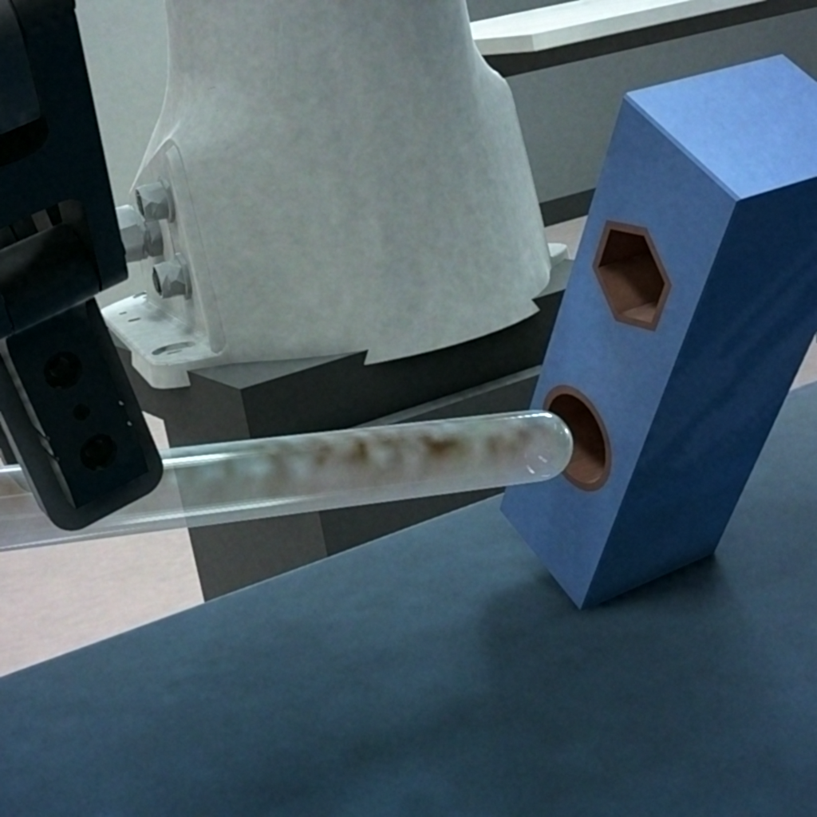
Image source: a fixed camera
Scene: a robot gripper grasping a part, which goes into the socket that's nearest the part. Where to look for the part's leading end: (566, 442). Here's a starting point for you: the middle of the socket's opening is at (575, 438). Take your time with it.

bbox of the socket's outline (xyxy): [546, 393, 605, 483]
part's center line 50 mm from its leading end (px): (360, 466)
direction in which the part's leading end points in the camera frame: [0.87, -0.09, 0.48]
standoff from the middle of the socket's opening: 6.1 mm
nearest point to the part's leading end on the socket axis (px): (553, 446)
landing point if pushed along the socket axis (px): (588, 433)

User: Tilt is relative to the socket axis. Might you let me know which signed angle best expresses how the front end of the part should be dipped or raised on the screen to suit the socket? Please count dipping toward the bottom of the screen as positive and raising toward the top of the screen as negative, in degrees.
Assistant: -11°

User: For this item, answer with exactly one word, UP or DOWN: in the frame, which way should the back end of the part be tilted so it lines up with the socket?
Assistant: DOWN

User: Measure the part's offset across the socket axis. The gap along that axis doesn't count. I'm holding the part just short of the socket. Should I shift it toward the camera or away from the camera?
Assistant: I should shift it away from the camera.
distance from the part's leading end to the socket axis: 5.2 mm
